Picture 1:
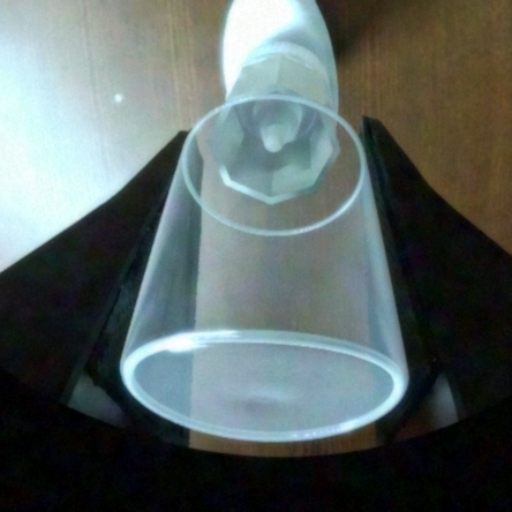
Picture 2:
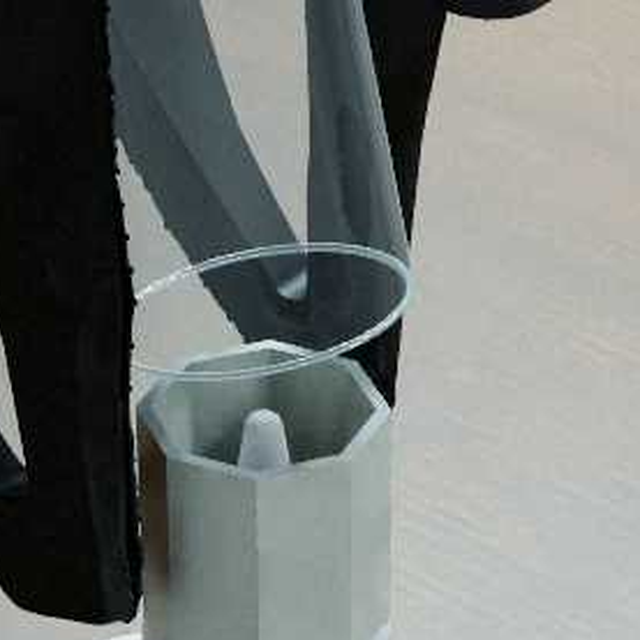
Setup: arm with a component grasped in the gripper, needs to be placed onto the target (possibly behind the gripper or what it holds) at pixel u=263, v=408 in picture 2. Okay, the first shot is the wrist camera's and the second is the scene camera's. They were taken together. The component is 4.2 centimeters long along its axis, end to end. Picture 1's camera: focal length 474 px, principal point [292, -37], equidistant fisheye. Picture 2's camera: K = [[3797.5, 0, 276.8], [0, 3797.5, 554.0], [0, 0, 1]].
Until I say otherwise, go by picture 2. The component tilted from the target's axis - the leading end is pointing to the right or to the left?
right

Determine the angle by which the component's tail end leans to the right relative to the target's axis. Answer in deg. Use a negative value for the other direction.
-10

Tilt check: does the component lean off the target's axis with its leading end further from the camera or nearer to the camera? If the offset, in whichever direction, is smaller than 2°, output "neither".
nearer

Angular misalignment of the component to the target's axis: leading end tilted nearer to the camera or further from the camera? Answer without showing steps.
nearer

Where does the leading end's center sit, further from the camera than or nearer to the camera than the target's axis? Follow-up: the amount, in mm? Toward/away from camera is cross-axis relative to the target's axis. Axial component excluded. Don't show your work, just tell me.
0.7 mm nearer

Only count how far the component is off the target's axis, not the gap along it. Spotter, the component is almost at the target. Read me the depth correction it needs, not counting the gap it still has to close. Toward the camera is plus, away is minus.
-0.7 mm
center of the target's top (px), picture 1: [273, 146]
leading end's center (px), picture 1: [273, 171]
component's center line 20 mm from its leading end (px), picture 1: [269, 260]
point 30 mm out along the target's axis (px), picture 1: [262, 231]
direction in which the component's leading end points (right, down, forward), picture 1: [-0.01, -0.24, 0.97]
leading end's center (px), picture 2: [260, 313]
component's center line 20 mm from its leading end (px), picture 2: [223, 124]
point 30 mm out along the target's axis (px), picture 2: [260, 146]
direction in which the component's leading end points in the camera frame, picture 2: [0.18, 0.88, 0.44]
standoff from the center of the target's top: 11.6 mm
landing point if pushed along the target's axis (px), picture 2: [261, 411]
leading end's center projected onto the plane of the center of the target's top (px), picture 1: [276, 145]
